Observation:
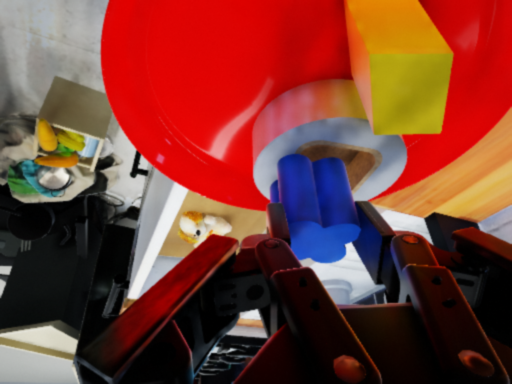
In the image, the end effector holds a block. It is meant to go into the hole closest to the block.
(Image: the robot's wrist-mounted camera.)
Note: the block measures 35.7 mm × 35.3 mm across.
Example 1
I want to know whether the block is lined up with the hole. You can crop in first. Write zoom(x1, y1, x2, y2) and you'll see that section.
zoom(200, 70, 470, 340)
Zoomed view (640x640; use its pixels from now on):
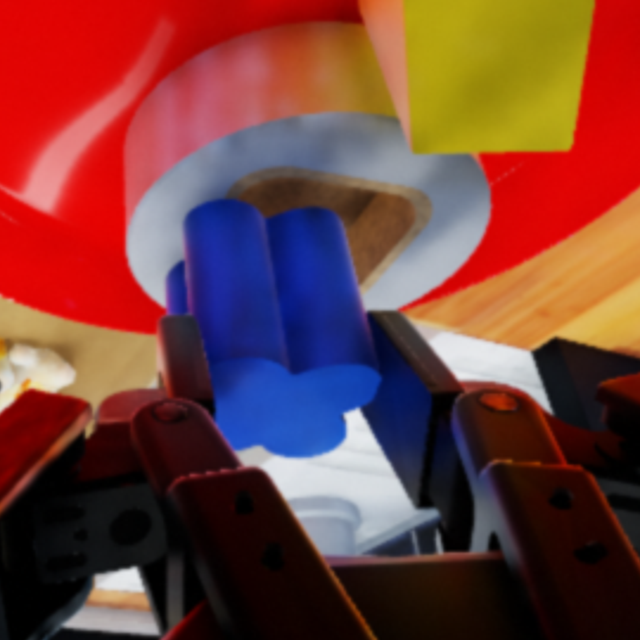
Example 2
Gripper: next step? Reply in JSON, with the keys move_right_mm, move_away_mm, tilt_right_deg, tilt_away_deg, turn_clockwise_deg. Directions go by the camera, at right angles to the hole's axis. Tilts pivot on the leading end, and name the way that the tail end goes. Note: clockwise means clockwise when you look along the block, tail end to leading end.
{"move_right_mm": 11.9, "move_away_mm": 0.2, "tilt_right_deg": -1, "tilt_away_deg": 5, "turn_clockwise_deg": 6}
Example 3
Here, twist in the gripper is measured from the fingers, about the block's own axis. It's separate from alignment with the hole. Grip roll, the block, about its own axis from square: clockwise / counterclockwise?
clockwise
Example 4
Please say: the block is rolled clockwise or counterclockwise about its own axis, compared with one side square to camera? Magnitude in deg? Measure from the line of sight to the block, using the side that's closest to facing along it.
clockwise, 21°
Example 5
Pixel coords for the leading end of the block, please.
(251, 258)
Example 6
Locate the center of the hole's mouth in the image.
(304, 244)
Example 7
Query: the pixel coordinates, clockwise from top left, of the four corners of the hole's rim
(254, 169), (434, 201), (344, 305), (188, 282)
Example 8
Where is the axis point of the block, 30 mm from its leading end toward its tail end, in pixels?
(268, 371)
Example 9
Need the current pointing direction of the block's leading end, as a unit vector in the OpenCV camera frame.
[-0.03, -0.78, 0.63]
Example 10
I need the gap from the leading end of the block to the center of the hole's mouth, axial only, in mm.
1.8 mm
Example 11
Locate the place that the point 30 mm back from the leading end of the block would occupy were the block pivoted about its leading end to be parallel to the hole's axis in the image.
(265, 378)
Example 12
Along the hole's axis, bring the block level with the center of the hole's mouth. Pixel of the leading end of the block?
(250, 252)
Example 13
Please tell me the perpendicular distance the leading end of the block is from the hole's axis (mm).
11.9 mm
